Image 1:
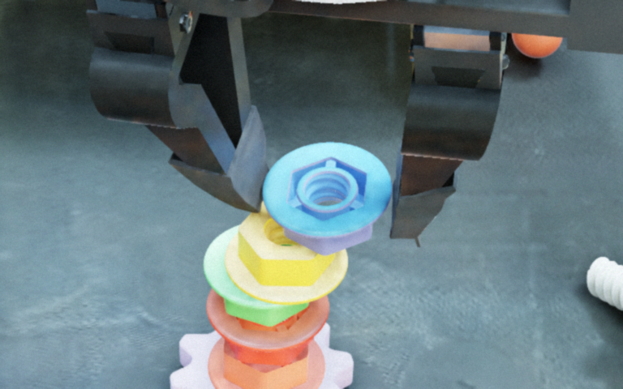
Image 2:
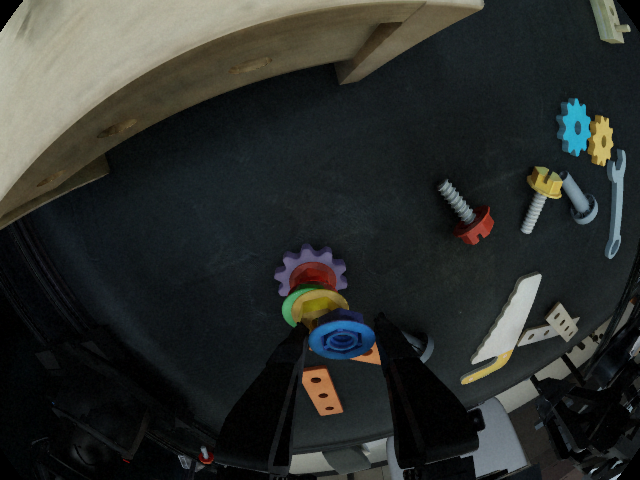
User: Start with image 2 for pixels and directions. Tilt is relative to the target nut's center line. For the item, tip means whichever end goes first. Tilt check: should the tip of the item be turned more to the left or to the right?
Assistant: left
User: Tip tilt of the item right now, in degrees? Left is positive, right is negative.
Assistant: -4°
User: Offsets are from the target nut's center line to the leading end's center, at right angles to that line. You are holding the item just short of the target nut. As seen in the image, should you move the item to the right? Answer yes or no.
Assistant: No
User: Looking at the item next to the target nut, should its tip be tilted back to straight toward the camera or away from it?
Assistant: Its tip should be tilted back away from the camera.
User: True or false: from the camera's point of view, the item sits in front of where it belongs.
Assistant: True
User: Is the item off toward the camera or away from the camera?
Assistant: toward the camera
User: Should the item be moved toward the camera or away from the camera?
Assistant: away from the camera
